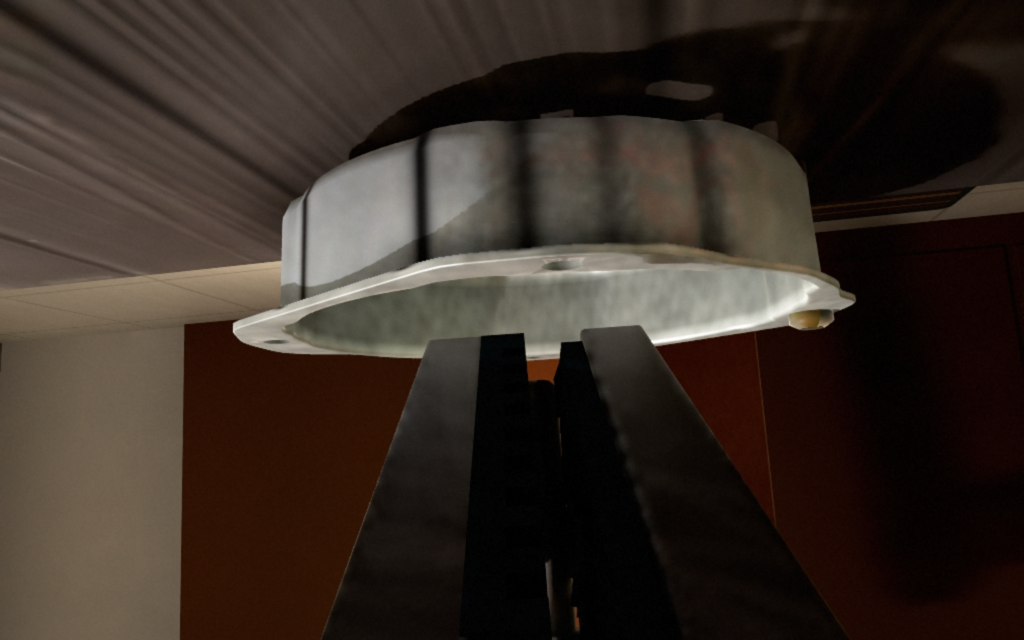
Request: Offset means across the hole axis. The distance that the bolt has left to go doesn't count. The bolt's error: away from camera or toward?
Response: Toward the camera.
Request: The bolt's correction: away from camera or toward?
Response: Away from the camera.
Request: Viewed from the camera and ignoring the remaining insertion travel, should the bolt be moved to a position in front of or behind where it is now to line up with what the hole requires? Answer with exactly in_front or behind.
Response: behind
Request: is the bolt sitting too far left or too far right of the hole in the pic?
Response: too far left
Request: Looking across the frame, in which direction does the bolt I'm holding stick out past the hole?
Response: To the left.
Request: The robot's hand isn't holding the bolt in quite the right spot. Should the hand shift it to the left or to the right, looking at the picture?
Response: It should shift it to the right.
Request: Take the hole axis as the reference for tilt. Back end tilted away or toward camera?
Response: toward
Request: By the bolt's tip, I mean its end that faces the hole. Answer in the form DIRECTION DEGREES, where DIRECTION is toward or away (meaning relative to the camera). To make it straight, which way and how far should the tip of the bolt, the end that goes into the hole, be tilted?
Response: toward 5
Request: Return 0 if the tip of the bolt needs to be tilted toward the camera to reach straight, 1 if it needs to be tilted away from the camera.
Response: 0
